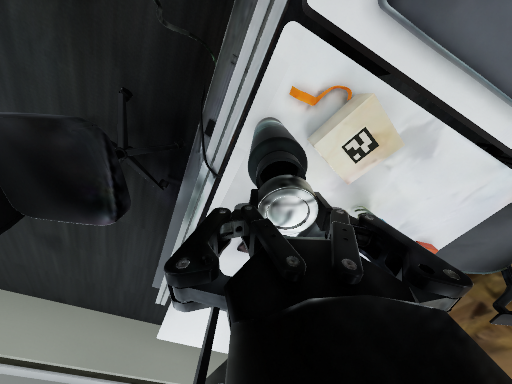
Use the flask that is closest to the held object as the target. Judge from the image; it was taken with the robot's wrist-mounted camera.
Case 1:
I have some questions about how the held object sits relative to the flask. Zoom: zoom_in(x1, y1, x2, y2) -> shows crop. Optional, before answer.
zoom_in(230, 130, 360, 260)
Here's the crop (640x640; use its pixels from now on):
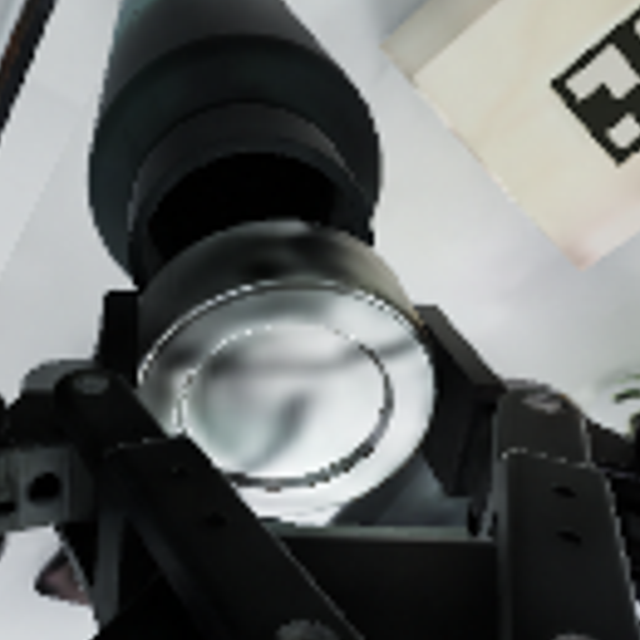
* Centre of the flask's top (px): [249, 255]
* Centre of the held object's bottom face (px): [268, 342]
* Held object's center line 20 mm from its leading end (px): [282, 406]
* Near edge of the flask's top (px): [222, 139]
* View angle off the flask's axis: 27 deg
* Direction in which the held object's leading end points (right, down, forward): [0.01, -0.54, 0.84]
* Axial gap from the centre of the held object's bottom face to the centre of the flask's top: 0.50 cm
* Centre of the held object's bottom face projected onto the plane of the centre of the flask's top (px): [265, 330]

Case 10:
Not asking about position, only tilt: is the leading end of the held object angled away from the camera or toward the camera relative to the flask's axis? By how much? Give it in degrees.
Toward, 4 deg

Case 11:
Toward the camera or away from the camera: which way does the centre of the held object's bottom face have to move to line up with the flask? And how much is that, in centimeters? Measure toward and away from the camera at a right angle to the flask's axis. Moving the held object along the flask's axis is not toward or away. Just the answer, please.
Toward, 1.79 cm

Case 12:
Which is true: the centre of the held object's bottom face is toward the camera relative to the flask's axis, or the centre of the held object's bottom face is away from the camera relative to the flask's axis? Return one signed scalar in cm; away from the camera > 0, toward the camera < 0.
1.79
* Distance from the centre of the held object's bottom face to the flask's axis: 1.79 cm
